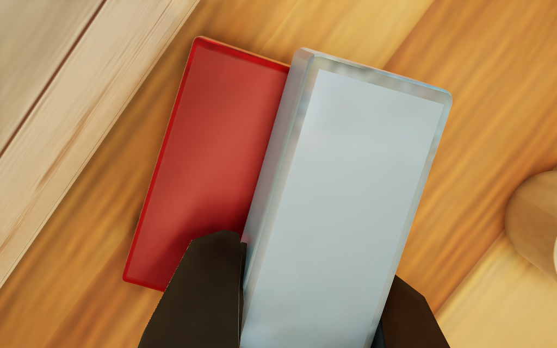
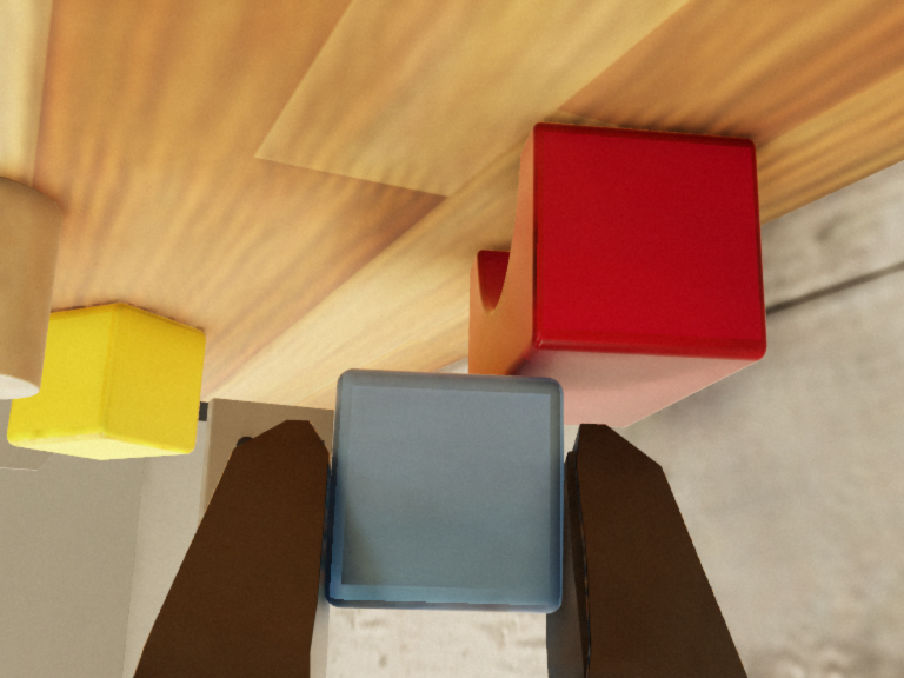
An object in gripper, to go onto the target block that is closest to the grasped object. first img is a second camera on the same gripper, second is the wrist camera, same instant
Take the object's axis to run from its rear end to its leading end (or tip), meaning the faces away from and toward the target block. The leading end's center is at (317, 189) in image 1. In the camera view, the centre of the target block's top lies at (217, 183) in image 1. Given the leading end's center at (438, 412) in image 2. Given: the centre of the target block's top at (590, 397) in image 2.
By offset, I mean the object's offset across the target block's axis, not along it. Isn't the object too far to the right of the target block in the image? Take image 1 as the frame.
Yes
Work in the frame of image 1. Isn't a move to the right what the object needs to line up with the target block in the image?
No
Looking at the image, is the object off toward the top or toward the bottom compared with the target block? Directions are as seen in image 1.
It's off toward the bottom of the image.
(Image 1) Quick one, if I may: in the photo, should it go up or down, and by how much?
Up, 1.4 mm
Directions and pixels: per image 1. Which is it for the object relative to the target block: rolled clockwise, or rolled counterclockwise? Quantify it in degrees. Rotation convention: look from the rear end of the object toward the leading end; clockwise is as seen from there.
3° counterclockwise
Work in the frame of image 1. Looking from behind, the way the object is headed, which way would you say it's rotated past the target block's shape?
Counterclockwise.
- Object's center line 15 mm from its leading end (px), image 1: (327, 207)
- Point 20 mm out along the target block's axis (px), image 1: (216, 205)
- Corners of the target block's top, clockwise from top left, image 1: (192, 36), (320, 79), (239, 315), (118, 282)
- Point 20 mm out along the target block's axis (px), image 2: (592, 533)
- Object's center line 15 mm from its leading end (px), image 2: (434, 512)
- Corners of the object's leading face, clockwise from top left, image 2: (337, 363), (565, 374), (504, 445), (350, 439)
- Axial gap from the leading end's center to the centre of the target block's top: 2.3 mm
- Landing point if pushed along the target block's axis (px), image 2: (438, 397)
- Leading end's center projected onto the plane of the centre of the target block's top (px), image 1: (315, 187)
